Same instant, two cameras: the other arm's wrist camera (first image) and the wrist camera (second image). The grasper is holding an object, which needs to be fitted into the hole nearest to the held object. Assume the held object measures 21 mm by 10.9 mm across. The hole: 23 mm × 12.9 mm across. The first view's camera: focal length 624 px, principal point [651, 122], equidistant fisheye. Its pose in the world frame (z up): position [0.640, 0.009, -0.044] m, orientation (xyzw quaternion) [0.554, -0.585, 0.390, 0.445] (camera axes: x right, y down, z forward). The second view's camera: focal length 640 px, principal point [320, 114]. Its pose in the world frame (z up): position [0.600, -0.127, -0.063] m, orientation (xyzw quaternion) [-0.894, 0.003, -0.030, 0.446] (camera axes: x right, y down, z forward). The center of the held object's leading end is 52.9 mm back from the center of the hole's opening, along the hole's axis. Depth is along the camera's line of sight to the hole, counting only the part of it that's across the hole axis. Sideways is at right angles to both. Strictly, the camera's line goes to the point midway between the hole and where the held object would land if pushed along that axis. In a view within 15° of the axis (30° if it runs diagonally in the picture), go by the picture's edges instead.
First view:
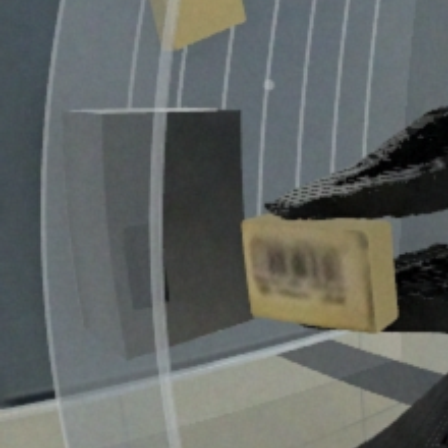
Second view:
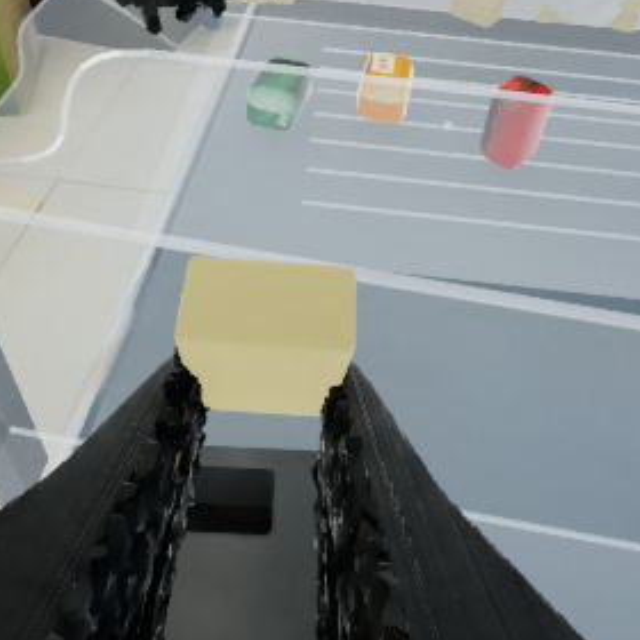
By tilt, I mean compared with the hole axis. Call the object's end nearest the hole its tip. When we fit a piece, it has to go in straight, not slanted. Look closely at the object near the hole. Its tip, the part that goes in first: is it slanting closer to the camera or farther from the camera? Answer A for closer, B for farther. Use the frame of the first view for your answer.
A
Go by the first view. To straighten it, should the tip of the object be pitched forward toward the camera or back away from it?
The tip should be pitched back away from the camera.
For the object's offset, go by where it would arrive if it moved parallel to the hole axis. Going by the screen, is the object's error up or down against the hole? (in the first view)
The error is up on the screen.
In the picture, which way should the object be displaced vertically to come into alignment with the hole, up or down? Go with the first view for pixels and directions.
Down
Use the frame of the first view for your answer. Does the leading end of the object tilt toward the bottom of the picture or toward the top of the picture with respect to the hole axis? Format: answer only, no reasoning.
Down
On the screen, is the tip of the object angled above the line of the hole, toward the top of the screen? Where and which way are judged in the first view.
No
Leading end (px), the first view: [258, 264]
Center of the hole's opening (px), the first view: [146, 266]
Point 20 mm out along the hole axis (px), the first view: [179, 281]
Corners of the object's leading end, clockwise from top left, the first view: [239, 220], [268, 212], [278, 303], [250, 317]
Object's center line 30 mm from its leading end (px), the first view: [375, 276]
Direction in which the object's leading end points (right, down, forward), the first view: [-1.00, 0.00, 0.04]
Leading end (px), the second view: [266, 377]
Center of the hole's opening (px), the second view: [219, 498]
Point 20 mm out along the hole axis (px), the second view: [214, 453]
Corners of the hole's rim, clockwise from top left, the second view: [170, 464], [275, 469], [270, 535], [157, 530]
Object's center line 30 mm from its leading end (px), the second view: [268, 307]
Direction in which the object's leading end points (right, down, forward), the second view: [-0.07, 0.61, 0.79]
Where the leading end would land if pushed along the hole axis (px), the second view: [266, 517]
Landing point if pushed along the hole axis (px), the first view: [152, 227]
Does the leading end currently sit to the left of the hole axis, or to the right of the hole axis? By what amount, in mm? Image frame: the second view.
Right, 9.6 mm
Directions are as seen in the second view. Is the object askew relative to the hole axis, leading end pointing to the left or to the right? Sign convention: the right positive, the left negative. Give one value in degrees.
+1.0
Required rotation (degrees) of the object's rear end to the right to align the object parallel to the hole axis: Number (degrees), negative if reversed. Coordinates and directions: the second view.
+1.0
